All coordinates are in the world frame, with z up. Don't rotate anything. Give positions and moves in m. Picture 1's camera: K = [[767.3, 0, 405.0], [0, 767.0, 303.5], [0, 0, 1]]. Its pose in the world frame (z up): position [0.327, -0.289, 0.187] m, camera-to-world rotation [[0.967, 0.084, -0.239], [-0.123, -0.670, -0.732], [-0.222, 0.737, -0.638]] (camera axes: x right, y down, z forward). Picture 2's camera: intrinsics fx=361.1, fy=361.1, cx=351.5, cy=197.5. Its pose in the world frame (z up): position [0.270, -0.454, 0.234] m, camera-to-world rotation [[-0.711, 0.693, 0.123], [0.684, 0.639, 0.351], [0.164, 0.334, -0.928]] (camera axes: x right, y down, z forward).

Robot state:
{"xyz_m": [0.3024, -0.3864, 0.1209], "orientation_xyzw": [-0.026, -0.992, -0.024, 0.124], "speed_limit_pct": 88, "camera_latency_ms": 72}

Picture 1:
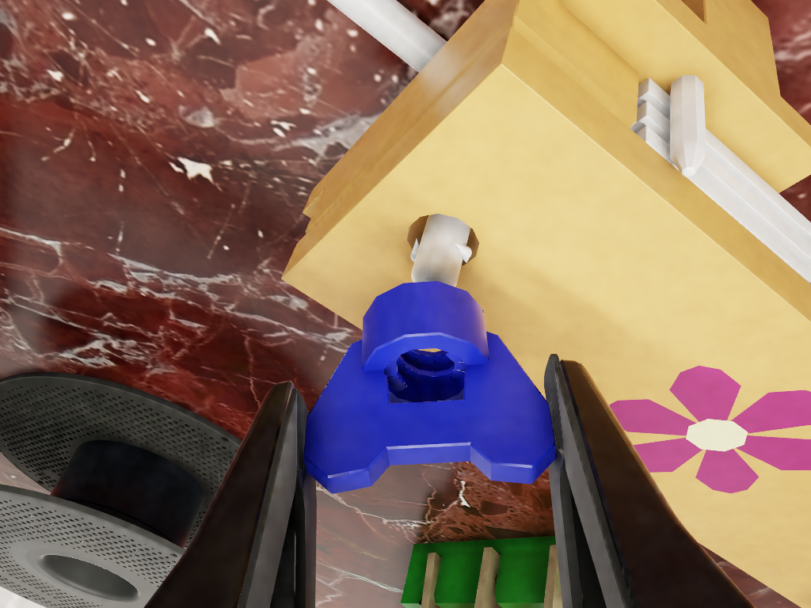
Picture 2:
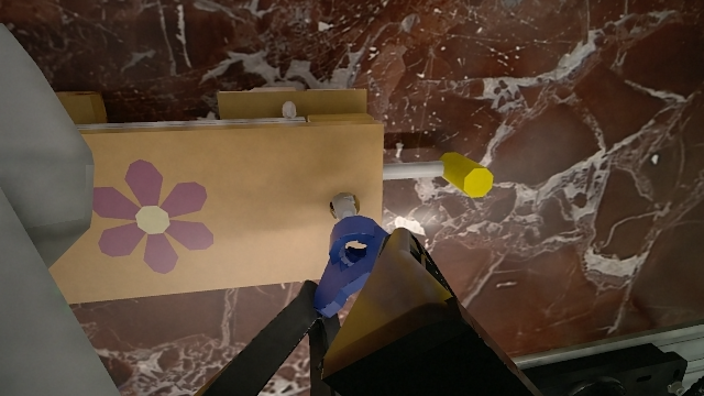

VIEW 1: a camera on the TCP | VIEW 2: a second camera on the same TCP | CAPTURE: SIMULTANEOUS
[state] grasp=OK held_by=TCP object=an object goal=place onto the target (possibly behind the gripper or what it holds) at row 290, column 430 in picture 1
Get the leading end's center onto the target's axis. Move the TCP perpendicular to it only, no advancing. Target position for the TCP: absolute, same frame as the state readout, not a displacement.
[0.3007, -0.3909, 0.1209]

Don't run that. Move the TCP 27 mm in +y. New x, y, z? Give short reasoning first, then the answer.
Now at [0.3024, -0.3864, 0.1209]
Move by [0.0000, 0.0270, 0.0000]
x: 0.3024 + 0.0000 = 0.3024
y: -0.3864 + 0.0270 = -0.3594
z: 0.1209 + 0.0000 = 0.1209
Answer: [0.3024, -0.3594, 0.1209]

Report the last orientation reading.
[-0.026, -0.992, -0.024, 0.124]
